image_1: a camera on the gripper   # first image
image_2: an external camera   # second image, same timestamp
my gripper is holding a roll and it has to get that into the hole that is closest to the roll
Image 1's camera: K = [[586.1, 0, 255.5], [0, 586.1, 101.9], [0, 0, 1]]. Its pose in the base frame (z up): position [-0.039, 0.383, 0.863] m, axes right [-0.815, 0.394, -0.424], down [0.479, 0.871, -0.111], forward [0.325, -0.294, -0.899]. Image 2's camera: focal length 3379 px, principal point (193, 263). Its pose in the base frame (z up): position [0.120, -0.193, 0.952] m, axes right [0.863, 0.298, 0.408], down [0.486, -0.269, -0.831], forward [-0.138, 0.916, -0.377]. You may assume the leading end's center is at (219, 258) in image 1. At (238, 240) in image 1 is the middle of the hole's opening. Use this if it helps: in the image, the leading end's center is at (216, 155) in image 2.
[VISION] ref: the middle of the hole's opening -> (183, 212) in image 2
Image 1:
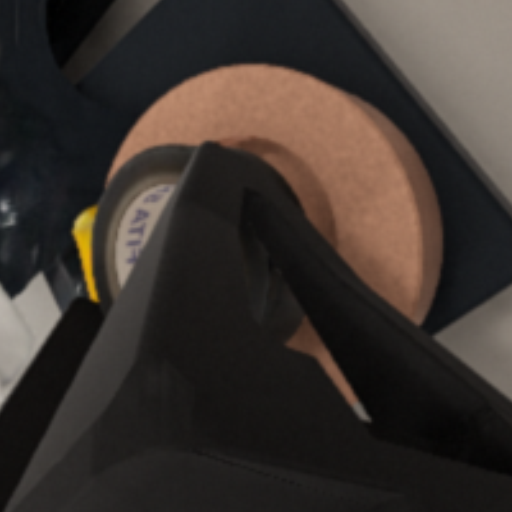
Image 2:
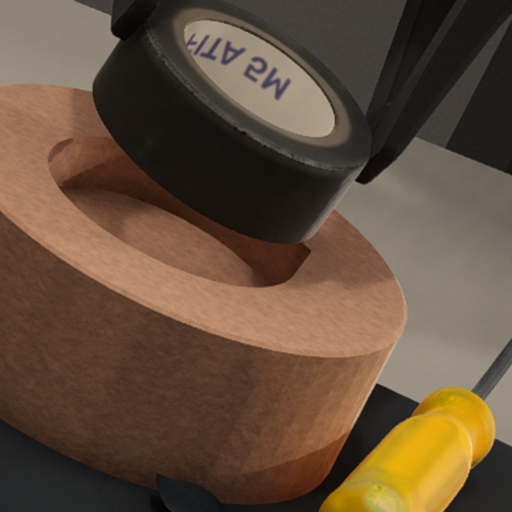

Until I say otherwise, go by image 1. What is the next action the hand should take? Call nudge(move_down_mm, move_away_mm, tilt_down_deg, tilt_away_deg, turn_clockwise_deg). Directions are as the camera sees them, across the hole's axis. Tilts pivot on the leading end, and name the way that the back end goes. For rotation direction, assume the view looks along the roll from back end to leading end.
nudge(-2.9, 0.2, 0, -9, 0)
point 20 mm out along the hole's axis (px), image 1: (197, 250)
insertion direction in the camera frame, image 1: [0.42, 0.11, 0.90]
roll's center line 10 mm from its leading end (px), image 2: (245, 113)
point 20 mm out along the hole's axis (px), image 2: (228, 118)
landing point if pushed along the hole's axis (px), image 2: (189, 209)
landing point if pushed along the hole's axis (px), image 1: (241, 252)
